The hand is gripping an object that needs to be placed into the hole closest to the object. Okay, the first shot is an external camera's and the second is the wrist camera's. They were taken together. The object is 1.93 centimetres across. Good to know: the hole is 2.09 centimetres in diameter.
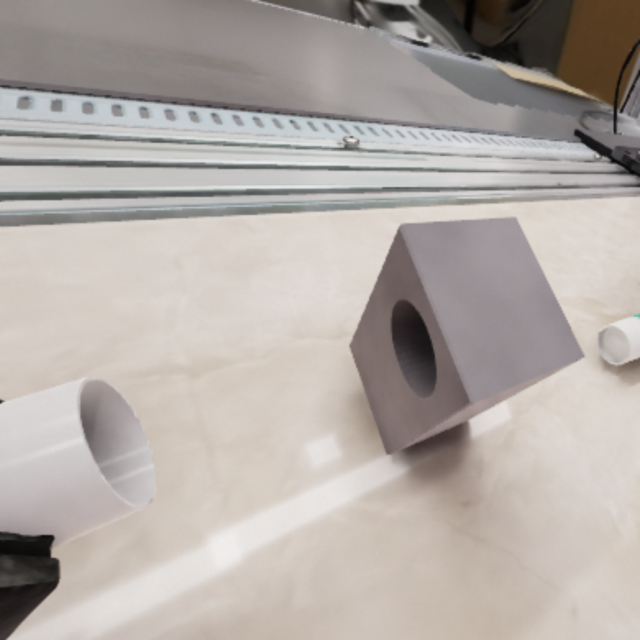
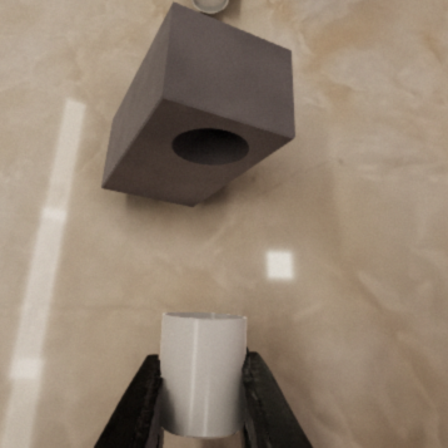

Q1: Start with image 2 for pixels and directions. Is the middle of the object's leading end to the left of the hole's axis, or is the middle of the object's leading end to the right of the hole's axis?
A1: Right
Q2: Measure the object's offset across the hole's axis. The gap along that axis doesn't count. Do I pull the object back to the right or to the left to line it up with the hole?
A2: left
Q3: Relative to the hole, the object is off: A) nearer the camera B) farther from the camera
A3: B
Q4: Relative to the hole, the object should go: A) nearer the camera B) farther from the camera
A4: A
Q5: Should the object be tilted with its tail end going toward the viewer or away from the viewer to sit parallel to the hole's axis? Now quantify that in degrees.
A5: Toward, 8°
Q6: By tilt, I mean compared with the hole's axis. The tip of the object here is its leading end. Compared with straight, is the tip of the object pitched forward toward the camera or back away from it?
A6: The tip is pitched forward toward the camera.
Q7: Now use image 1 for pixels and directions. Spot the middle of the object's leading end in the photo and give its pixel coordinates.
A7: (121,441)
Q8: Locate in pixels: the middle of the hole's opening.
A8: (411,349)
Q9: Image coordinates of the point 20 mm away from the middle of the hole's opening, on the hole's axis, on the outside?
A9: (302,379)
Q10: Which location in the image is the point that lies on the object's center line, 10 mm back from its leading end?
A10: (12,481)
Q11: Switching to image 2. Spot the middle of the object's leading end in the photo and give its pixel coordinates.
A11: (204,315)
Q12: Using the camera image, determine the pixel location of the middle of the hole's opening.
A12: (210,148)
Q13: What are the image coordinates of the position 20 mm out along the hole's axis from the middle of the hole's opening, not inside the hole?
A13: (206,219)
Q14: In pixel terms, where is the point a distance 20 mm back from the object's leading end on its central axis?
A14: (200,413)
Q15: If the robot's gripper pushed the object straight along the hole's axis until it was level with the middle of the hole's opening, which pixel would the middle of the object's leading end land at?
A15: (212,151)
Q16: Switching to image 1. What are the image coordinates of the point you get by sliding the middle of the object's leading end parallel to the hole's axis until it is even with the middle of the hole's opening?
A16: (412,356)
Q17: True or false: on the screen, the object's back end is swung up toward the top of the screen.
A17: False
